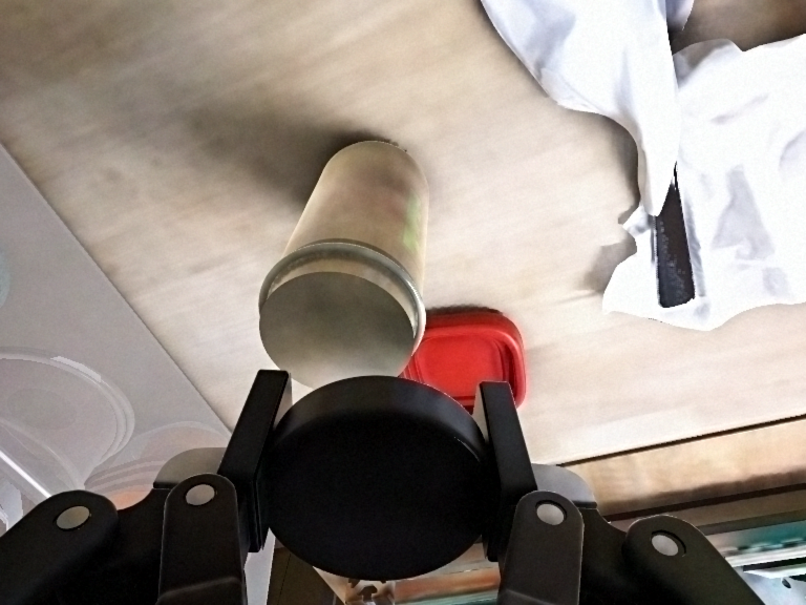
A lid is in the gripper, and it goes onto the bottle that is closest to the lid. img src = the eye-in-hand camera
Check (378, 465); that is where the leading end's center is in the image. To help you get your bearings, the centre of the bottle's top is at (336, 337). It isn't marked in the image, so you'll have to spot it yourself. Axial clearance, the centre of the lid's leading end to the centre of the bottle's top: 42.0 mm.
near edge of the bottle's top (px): (346, 272)
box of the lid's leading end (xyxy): [269, 374, 488, 541]
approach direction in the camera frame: [0.07, -0.57, 0.82]
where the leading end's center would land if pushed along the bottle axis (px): (393, 347)
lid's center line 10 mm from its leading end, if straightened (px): (373, 503)

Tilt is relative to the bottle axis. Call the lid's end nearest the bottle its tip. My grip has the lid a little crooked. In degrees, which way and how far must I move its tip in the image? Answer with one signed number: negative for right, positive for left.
-2°

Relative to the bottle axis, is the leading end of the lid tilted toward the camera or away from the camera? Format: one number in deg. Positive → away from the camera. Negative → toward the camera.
9

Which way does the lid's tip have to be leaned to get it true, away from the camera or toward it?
Toward
